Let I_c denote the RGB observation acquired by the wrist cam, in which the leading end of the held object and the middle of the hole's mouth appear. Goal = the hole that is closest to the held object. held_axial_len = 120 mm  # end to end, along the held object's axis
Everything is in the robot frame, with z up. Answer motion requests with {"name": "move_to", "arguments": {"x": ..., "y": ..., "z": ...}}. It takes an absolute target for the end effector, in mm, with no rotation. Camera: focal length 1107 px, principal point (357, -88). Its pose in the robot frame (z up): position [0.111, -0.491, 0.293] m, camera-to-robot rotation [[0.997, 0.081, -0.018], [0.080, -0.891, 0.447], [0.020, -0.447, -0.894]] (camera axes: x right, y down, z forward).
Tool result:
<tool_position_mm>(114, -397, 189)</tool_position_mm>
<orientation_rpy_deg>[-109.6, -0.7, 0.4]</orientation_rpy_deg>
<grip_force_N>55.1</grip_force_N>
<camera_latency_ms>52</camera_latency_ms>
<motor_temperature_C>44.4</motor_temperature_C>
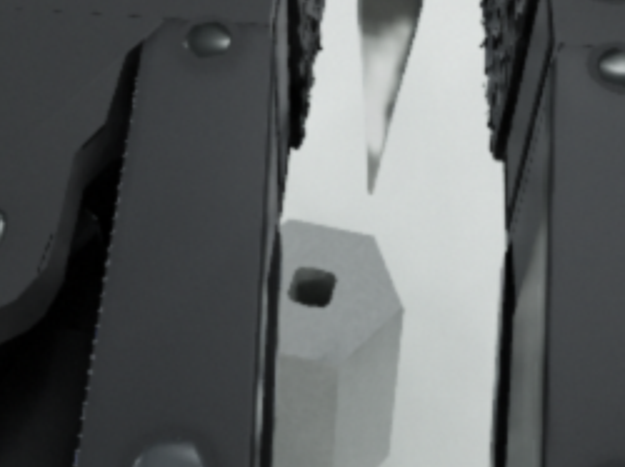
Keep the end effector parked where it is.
{"name": "move_to", "arguments": {"x": 114, "y": -397, "z": 189}}
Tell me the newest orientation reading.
[-109.6, -0.7, 0.4]
